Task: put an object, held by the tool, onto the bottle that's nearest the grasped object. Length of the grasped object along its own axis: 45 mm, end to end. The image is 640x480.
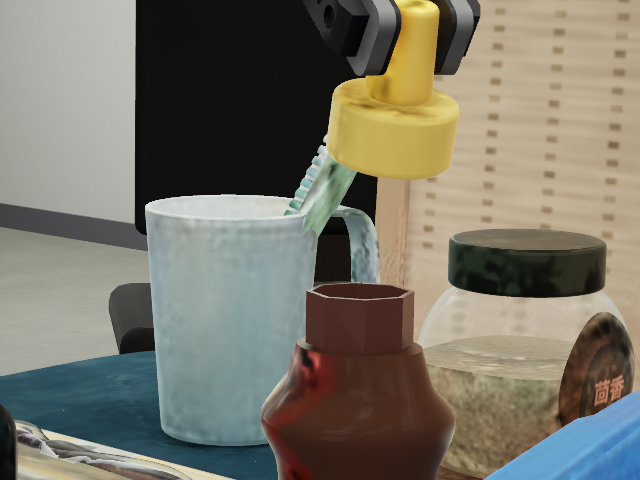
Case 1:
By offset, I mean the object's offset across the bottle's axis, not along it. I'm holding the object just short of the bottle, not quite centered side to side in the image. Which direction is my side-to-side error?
Rightward.
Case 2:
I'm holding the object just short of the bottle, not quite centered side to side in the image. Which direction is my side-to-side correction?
Leftward.
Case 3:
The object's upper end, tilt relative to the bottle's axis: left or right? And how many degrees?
Right, 7 degrees
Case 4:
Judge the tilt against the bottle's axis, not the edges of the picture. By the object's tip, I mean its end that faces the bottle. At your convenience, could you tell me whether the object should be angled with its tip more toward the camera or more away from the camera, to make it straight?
Toward
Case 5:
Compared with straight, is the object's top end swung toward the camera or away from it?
The top end is swung toward the camera.
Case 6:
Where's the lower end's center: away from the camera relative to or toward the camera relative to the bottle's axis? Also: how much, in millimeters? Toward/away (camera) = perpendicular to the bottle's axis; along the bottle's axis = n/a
Away, 10.5 mm
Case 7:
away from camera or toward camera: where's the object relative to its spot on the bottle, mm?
away from camera, 10.5 mm
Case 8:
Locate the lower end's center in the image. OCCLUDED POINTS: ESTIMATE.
[388, 158]
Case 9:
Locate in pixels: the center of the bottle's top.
[360, 290]
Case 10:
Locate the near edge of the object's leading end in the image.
[386, 180]
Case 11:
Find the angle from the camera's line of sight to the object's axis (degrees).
70 degrees
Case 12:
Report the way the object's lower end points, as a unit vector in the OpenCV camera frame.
[-0.12, 0.92, 0.38]
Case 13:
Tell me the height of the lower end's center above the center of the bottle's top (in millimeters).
35.9 mm
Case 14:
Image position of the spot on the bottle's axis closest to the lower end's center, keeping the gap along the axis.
[363, 162]
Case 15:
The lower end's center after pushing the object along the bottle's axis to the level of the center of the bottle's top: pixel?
[385, 284]
